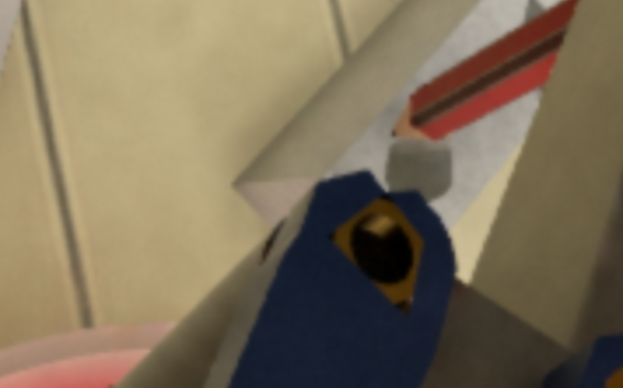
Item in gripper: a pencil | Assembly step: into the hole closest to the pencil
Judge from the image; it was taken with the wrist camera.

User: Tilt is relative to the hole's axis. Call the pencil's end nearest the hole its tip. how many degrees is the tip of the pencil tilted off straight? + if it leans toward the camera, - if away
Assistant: +2.5°
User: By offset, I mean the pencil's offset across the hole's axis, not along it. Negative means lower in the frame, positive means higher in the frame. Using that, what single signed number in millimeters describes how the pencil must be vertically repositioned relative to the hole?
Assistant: -4.9 mm
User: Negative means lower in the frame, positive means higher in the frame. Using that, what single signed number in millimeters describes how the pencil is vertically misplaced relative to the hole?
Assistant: +4.9 mm
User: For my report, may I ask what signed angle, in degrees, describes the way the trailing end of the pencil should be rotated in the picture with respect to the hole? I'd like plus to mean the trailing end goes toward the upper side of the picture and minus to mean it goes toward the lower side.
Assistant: -8.8°
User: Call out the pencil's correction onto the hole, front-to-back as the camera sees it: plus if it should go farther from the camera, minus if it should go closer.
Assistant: +4.2 mm
